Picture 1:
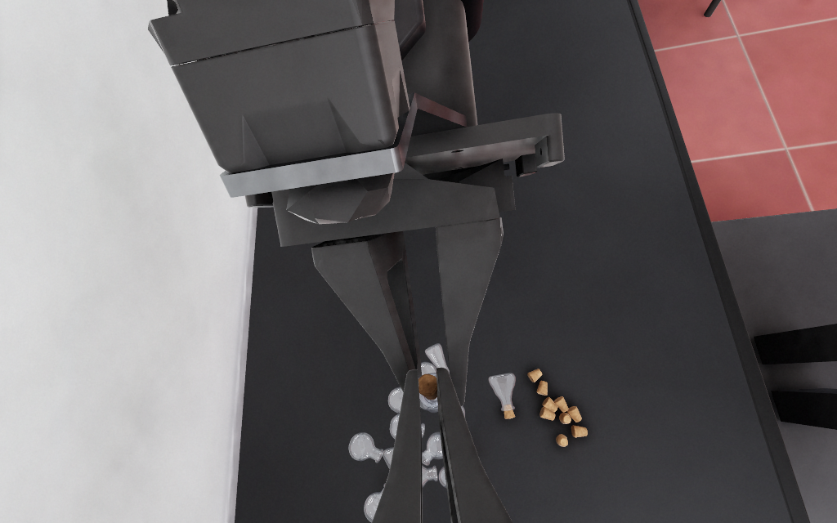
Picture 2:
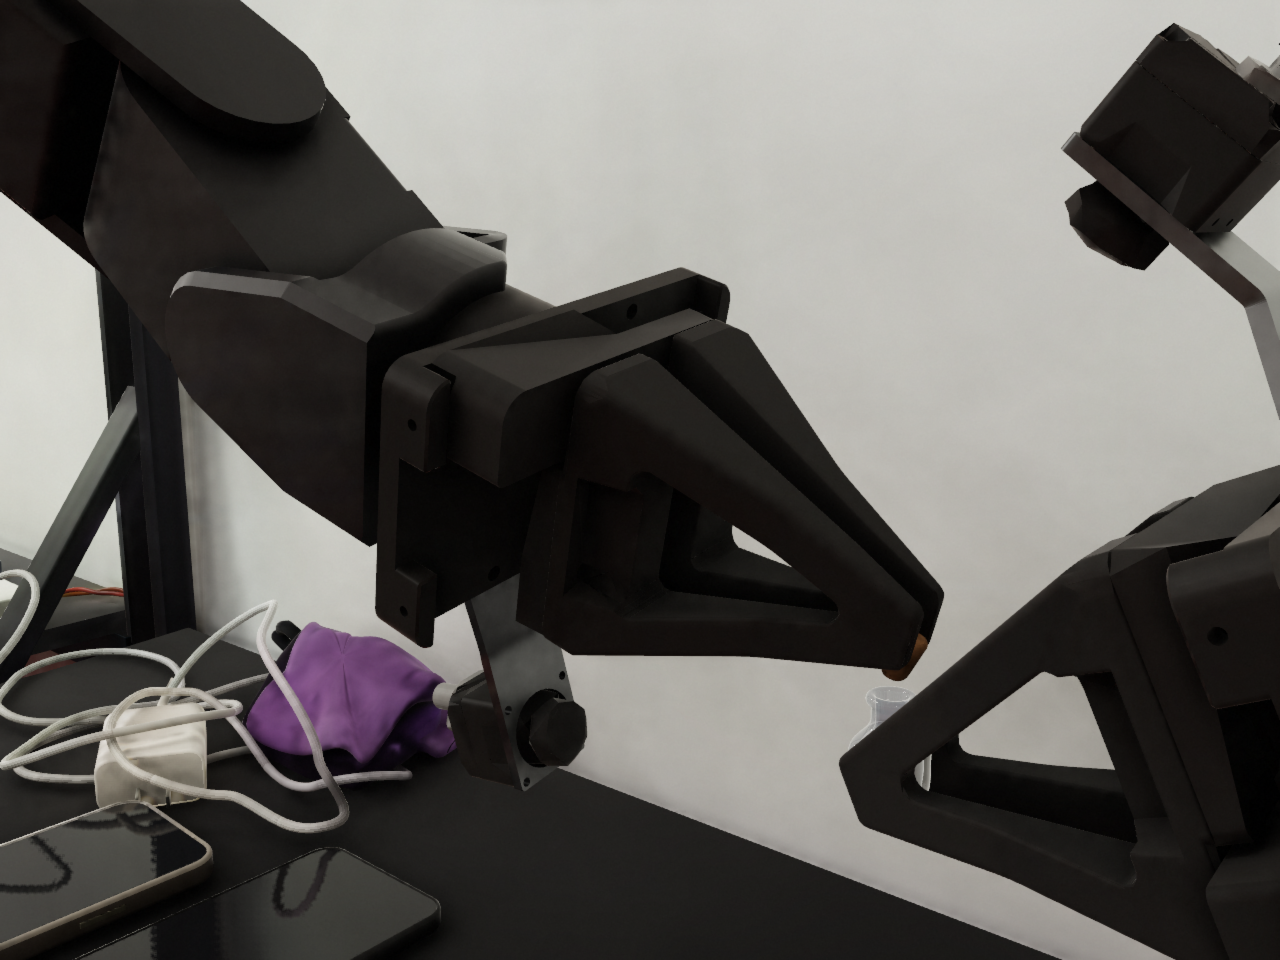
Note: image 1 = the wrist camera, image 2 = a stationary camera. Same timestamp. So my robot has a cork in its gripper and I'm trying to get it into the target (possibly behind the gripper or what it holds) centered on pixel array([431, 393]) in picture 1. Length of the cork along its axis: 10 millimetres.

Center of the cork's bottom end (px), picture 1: (431, 393)
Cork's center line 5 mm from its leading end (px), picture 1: (429, 388)
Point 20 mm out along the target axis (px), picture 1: (423, 395)
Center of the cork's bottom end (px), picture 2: (892, 675)
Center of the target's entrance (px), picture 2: (891, 694)
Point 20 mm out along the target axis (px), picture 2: (897, 600)
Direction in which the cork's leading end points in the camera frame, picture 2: [-0.26, 0.89, 0.37]
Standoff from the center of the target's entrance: 4 mm
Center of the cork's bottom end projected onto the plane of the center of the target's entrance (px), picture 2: (891, 695)
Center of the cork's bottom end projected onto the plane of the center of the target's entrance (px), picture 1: (433, 392)
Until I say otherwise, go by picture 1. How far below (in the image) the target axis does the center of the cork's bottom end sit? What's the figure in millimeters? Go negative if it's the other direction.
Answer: 0
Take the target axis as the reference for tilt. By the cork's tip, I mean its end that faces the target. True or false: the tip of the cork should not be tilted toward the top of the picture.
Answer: False
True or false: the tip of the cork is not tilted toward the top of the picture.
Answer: True
